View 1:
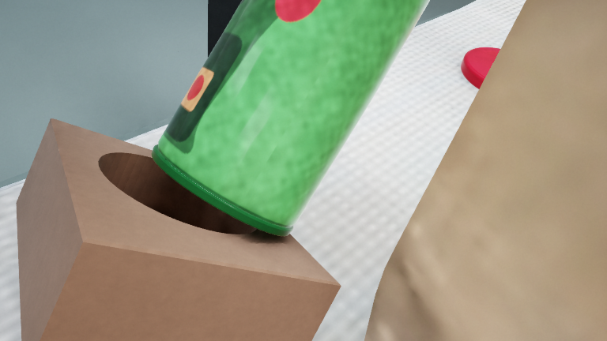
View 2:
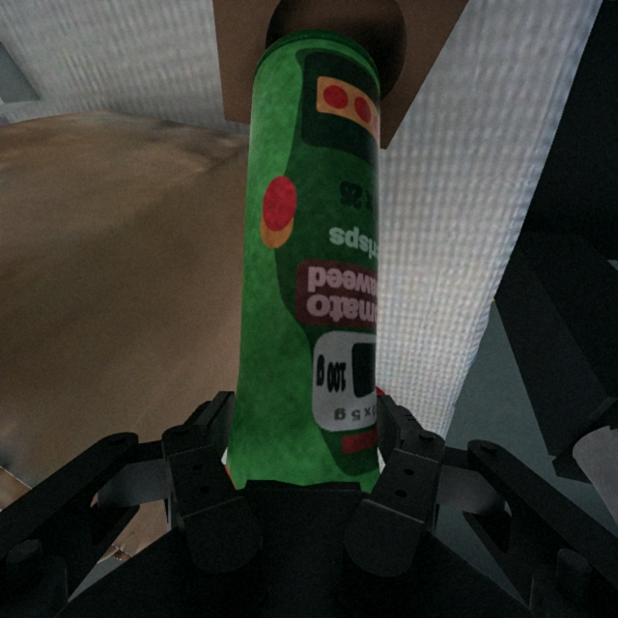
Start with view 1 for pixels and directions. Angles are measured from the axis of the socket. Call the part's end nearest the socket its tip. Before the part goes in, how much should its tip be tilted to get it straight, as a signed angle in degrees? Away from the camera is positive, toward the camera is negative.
+5°
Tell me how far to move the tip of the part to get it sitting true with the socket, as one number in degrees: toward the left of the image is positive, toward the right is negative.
-6°
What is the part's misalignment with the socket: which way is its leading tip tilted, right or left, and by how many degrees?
Left, 6 degrees
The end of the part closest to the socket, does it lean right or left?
It leans left.
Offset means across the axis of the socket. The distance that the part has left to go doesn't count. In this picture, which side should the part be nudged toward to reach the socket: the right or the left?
It should be nudged toward the left.
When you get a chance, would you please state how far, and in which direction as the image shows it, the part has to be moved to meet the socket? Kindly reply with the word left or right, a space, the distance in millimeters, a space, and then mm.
left 15 mm
